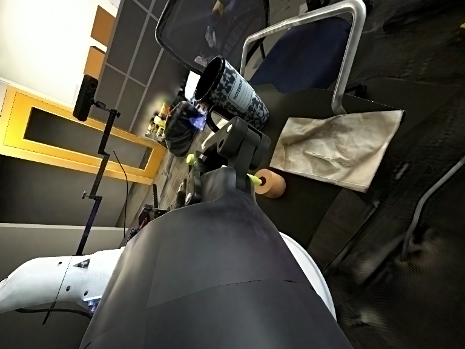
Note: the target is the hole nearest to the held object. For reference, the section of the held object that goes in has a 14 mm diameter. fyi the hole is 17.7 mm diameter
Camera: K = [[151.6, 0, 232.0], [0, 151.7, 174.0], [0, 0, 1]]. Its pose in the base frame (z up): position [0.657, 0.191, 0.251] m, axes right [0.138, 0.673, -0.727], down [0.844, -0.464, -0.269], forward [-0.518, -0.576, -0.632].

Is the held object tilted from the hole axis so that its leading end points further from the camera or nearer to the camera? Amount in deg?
further, 1°
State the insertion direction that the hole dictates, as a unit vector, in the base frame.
[0.00, 0.00, -1.00]
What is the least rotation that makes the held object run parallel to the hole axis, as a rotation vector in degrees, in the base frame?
[0, -2, 0]
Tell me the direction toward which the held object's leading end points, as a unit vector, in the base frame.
[-0.04, 0.01, -1.00]
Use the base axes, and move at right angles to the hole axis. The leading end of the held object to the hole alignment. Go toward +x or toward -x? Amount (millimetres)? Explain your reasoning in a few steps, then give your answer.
Move toward the bottom of the picture ≈ -2.8 mm, along [0.72, -0.69, 0.00]
Move further from the camera ≈ 2.7 mm, along [-0.69, -0.72, 0.00]
x: -2.8 × 0.72 + 2.7 × -0.69 = -3.9 mm
Answer: -x, 3.9 mm
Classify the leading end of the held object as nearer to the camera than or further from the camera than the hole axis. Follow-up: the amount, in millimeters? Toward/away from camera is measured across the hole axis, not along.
Hard to tell from this view: somewhere between 7.0 mm nearer and 3.0 mm further. I'd look again from closer, or from another side.
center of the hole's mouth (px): (261, 181)
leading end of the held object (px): (261, 183)
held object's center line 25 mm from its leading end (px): (252, 179)
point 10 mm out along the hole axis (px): (258, 179)
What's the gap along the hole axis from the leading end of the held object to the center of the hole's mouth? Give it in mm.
Unclear from this far: probably 0 to 7 mm. A closer look would help.
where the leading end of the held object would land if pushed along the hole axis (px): (262, 183)
